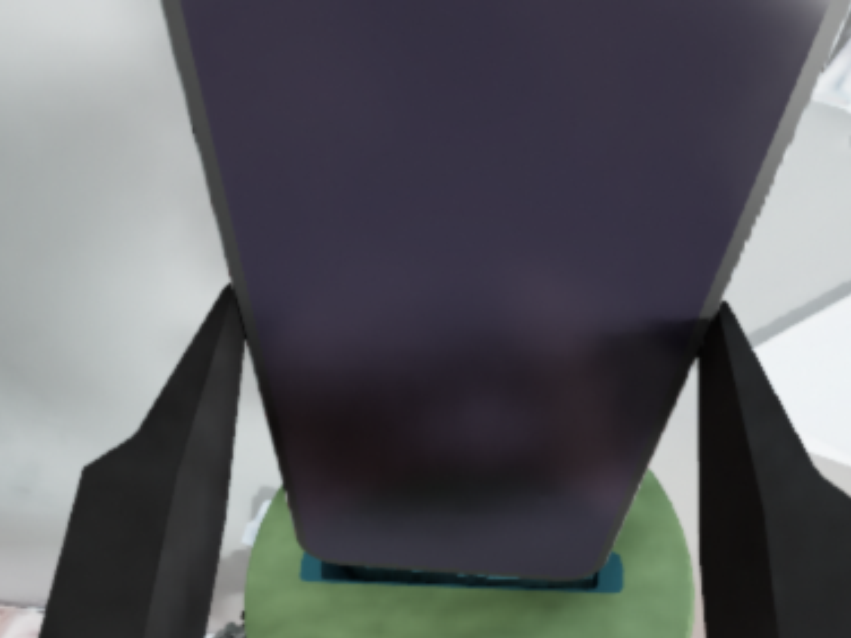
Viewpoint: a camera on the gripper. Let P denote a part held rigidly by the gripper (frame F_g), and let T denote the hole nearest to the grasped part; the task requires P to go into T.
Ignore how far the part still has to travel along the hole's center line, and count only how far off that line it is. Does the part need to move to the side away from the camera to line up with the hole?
Yes
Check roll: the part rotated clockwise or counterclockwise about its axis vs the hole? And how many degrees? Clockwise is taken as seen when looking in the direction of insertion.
Counterclockwise, 2°
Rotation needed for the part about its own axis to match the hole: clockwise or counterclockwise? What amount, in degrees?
Clockwise, 2°
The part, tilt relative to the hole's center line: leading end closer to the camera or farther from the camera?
Closer
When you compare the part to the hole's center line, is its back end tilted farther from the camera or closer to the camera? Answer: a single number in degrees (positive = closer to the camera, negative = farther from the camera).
-6
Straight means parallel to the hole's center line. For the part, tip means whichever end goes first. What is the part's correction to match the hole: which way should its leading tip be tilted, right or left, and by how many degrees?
Right, 14 degrees
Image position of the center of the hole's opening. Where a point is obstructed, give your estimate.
(452, 566)
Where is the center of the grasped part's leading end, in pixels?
(447, 560)
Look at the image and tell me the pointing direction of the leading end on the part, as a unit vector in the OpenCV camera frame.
[0.02, 0.65, 0.76]
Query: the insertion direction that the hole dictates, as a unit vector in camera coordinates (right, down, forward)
[0.22, 0.50, 0.84]
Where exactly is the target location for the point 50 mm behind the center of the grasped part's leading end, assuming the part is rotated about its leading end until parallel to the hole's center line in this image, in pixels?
(405, 463)
